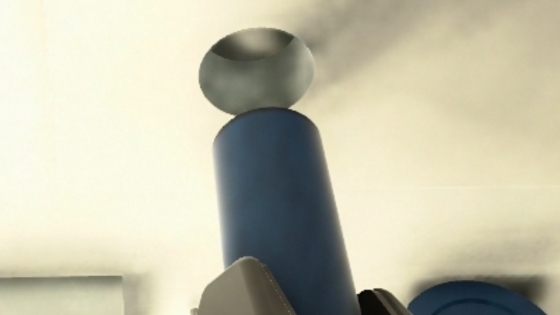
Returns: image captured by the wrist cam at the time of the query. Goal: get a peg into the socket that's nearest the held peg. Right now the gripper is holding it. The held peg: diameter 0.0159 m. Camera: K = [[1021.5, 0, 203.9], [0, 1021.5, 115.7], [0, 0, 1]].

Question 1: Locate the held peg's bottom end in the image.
(266, 146)
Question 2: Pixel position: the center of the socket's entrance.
(256, 74)
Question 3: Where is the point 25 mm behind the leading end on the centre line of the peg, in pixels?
(288, 282)
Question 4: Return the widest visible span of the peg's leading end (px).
110 px
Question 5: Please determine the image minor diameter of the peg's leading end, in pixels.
80 px
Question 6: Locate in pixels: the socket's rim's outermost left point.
(199, 83)
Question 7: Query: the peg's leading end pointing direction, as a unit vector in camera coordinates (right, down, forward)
[-0.06, -0.66, 0.75]
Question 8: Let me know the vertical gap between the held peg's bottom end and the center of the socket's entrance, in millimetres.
11.3 mm
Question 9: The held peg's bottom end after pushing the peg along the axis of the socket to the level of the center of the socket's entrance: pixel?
(258, 95)
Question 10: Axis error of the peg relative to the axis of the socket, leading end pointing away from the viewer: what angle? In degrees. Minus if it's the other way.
0
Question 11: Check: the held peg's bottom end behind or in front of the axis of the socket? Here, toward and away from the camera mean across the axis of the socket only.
Behind
